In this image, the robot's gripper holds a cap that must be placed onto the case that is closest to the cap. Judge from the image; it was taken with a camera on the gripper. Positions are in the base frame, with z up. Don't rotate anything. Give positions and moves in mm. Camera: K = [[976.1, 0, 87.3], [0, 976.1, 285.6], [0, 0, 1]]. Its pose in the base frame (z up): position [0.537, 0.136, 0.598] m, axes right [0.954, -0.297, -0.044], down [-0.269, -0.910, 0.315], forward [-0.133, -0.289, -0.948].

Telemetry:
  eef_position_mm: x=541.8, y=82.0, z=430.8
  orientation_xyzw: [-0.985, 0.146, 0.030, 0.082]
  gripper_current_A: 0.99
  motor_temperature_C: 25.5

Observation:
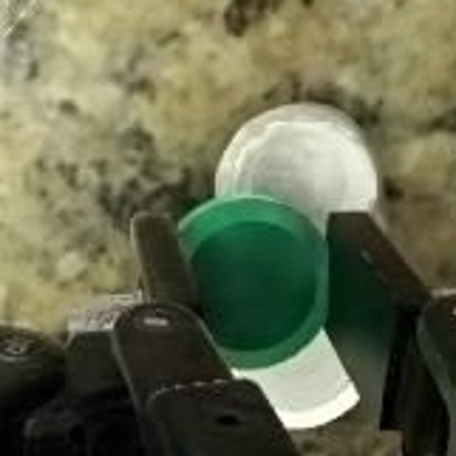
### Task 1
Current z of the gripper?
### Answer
430.8 mm
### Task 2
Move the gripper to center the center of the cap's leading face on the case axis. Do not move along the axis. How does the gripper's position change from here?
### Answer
x=15.9, y=9.5, z=0.0
